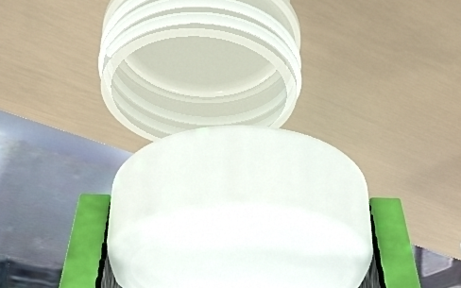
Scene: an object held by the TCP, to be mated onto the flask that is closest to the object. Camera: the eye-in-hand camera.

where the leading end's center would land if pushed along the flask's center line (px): (240, 102)
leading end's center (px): (239, 196)
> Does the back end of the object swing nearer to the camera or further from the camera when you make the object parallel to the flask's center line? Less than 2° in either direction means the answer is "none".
none
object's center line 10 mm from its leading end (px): (239, 238)
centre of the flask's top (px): (198, 96)
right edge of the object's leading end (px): (363, 200)
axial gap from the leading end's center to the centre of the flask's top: 25.4 mm
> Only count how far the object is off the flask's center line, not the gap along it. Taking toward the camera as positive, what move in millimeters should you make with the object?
1.3 mm
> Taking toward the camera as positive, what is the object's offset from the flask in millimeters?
-1.3 mm
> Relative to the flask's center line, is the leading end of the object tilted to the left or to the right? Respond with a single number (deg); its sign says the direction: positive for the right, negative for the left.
-0.3
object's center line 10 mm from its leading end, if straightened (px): (238, 238)
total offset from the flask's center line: 10.2 mm
